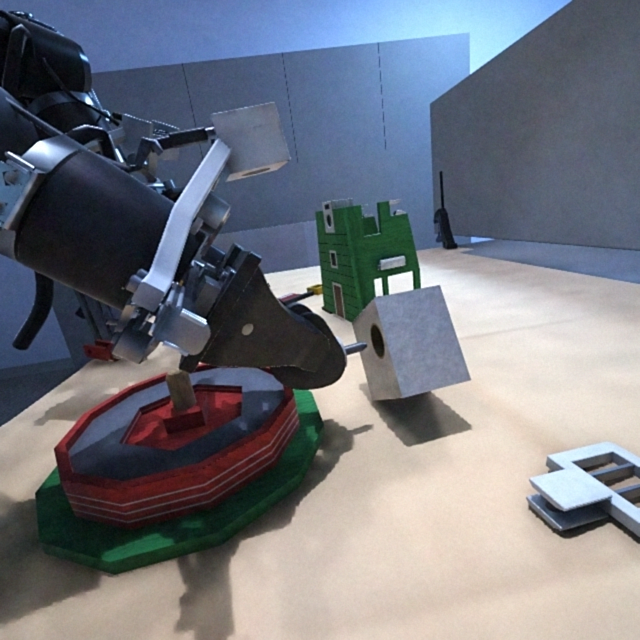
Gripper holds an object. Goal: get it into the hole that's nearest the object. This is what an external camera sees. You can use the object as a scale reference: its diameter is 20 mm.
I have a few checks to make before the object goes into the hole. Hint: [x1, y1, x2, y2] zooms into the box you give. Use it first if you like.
[320, 290, 420, 390]
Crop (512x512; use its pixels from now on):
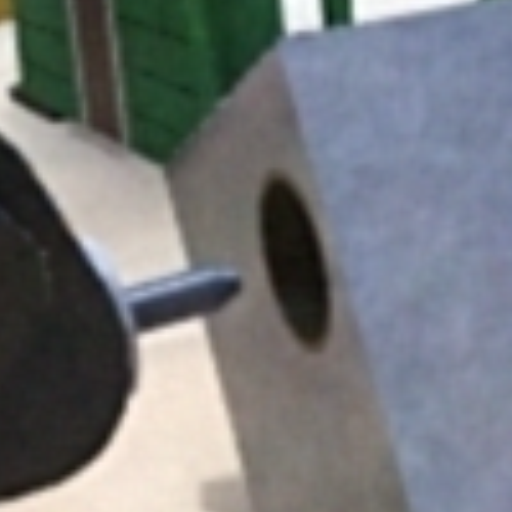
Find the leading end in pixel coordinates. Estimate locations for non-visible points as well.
x=238, y=281
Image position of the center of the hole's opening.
x=293, y=261
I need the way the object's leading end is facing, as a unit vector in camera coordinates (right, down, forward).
[0.94, -0.24, 0.25]
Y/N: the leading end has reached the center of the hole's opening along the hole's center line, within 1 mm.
no
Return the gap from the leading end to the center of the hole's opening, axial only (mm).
8 mm
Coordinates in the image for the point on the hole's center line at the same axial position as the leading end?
x=231, y=275
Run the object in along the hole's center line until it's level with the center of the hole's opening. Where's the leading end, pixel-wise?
x=300, y=267
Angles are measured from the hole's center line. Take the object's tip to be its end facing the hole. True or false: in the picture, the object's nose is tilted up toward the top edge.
True
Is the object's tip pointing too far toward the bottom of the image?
No
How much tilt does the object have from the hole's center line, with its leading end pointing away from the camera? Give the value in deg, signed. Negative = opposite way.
3
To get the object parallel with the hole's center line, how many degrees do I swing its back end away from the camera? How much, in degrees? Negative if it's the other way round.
3
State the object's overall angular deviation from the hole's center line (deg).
5°
